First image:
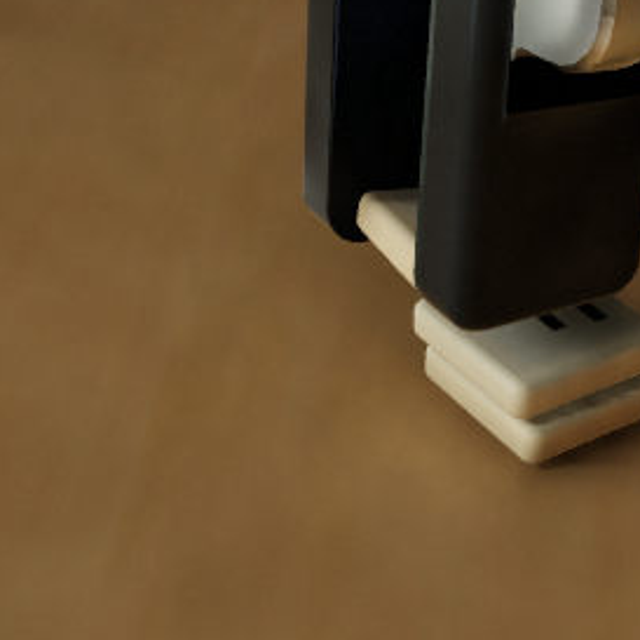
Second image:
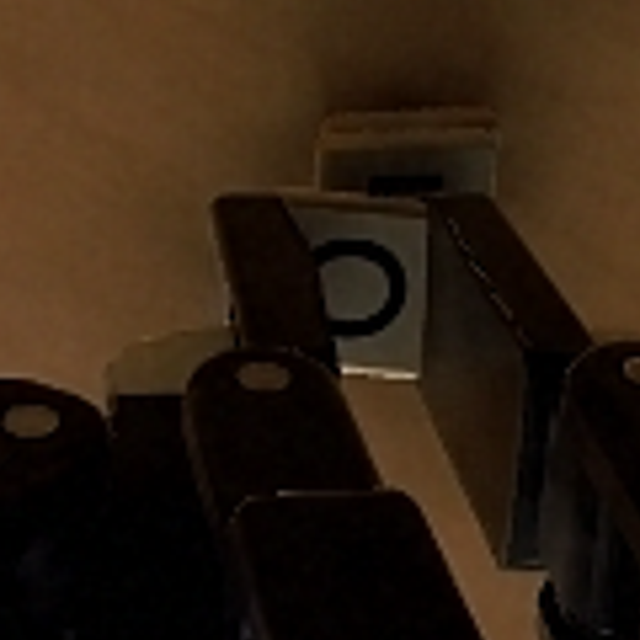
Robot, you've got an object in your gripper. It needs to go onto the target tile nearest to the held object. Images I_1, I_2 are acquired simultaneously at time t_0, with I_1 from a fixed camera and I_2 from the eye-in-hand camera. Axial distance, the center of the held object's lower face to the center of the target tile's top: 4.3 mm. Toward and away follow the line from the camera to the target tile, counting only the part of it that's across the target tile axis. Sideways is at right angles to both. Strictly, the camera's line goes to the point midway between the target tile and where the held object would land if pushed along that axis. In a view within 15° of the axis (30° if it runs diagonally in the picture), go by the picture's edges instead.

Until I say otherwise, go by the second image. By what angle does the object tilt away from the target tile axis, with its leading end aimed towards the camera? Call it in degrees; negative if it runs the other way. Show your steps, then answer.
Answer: If it were straight, the object would be seen about 31° from end-on
It's seen about 22° from end-on
Its rear end leans 31 - 22 = 9° towards the camera, so its leading end points away from the camera
=> -9
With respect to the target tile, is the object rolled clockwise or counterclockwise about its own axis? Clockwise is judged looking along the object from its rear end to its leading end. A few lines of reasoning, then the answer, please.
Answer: Across its leading end, its midline runs from [254, 267] to [430, 285]
Matched to the target tile, that would run from [253, 279] to [432, 273]
So it's rolled about 9° clockwise
=> clockwise
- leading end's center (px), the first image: [469, 254]
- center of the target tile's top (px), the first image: [542, 315]
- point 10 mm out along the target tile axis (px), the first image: [548, 227]
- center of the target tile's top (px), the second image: [405, 223]
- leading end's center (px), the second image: [342, 276]
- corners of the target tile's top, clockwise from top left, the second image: [320, 146], [501, 138], [486, 296], [314, 304]
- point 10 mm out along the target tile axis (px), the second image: [429, 267]
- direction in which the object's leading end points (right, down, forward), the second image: [0.02, -0.26, 0.97]
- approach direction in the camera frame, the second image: [-0.02, -0.41, 0.91]
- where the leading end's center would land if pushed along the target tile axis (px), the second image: [334, 257]
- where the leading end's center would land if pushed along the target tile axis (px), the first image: [467, 291]
